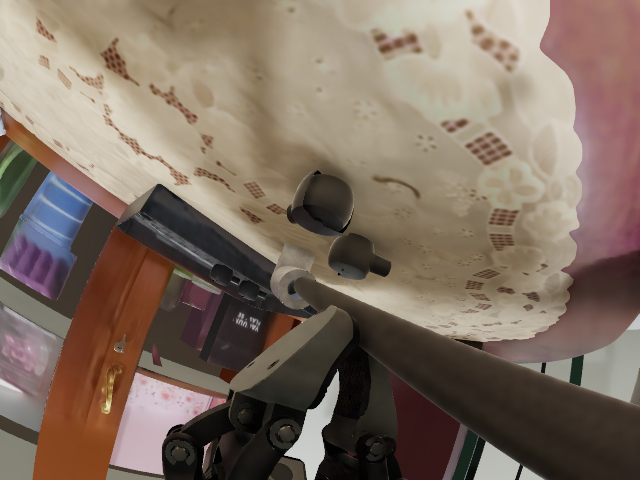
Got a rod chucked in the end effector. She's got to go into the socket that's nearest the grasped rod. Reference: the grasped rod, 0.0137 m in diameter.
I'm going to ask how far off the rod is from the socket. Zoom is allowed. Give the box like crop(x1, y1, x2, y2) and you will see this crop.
crop(240, 240, 340, 340)
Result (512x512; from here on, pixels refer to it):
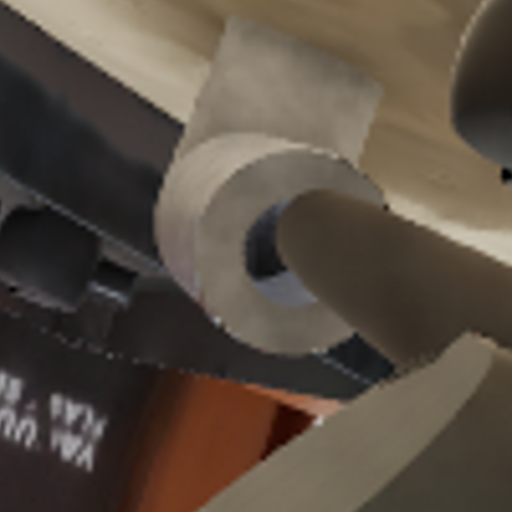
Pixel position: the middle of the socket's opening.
(296, 252)
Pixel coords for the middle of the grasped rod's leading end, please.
(321, 235)
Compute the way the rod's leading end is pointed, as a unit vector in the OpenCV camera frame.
[-0.24, 0.03, 0.97]
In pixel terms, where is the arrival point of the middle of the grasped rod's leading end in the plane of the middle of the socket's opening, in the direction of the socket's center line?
(275, 213)
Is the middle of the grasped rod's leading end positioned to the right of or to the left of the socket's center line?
Left
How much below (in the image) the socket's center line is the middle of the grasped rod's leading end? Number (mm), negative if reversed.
-6.3
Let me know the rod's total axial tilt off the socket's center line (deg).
3 degrees
